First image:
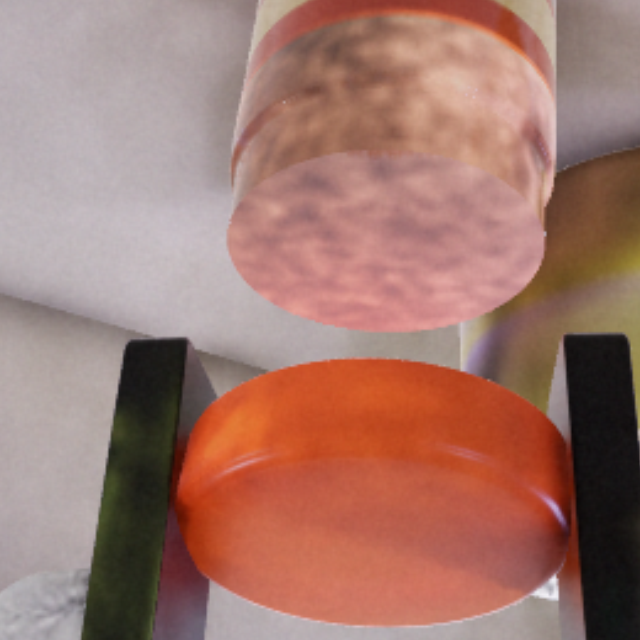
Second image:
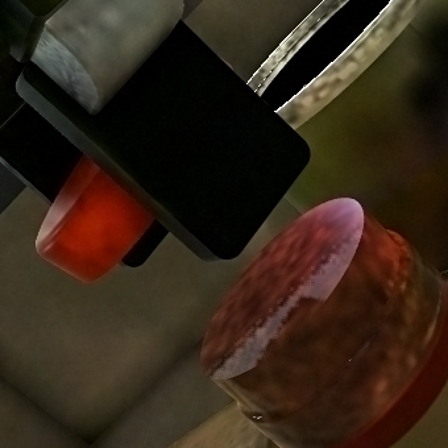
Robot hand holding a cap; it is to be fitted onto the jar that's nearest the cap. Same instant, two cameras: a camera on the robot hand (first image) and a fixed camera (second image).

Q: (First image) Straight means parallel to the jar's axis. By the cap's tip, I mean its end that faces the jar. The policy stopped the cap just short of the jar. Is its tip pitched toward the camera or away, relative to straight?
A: Its tip is pitched away from the camera.

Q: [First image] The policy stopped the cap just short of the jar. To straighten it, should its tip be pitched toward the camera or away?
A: Its tip should be pitched toward the camera.
